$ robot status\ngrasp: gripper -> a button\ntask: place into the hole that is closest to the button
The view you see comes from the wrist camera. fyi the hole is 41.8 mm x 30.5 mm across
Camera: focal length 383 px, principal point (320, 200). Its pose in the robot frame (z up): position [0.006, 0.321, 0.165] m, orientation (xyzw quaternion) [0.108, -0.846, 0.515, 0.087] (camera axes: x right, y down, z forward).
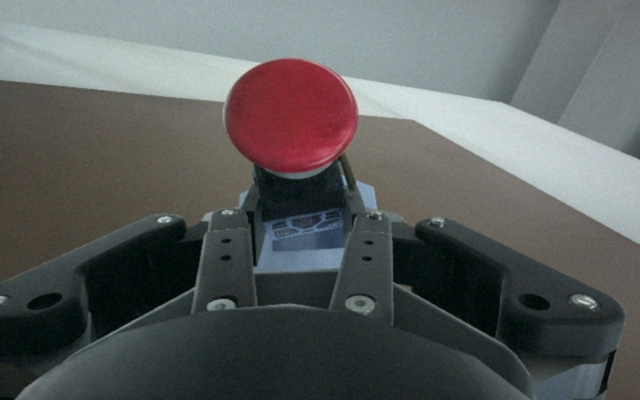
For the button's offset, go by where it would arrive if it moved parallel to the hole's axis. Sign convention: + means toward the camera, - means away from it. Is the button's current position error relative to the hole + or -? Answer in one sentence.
The error is +.
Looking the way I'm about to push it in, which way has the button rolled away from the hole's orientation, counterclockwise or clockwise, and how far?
Counterclockwise, 9°.
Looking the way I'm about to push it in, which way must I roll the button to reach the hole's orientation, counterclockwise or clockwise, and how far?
Clockwise, 9°.
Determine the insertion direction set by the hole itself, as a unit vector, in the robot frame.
[-0.22, -0.48, -0.85]
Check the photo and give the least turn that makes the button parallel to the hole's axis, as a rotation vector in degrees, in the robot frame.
[9, 1, -3]
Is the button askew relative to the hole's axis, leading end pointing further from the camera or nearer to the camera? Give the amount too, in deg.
Further, 10 degrees
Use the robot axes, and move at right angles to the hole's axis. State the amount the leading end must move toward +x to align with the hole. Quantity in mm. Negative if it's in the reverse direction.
-0.5
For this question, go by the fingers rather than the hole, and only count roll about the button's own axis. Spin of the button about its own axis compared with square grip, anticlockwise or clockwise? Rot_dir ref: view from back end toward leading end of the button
Anticlockwise
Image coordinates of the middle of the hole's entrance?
(307, 223)
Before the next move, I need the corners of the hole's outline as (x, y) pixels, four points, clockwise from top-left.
(267, 201), (346, 196), (351, 247), (265, 252)
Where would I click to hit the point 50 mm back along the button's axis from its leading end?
(294, 157)
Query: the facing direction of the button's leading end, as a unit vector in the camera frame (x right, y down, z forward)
[0.02, 0.42, 0.91]
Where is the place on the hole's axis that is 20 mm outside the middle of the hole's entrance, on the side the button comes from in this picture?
(304, 200)
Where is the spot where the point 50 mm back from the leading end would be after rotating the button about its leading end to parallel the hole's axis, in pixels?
(293, 138)
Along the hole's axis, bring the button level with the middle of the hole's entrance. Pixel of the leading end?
(304, 229)
